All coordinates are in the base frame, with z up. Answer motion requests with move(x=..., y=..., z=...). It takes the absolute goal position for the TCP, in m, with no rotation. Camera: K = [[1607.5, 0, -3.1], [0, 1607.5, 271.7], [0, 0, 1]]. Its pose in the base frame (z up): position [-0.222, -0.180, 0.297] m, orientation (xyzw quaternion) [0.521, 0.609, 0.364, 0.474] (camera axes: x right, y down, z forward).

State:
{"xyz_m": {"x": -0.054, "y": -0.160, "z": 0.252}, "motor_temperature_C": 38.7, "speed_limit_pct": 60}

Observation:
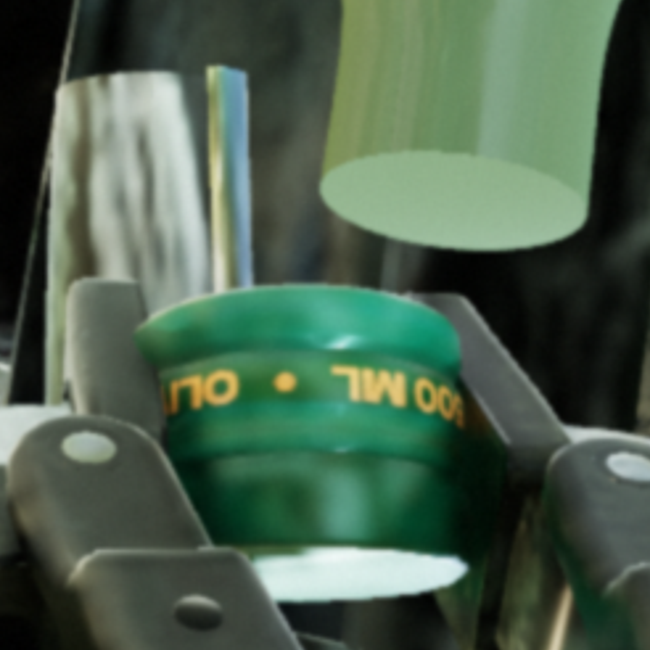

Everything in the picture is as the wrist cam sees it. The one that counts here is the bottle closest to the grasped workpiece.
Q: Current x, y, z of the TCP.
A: {"x": -0.054, "y": -0.160, "z": 0.252}
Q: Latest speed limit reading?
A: 60%
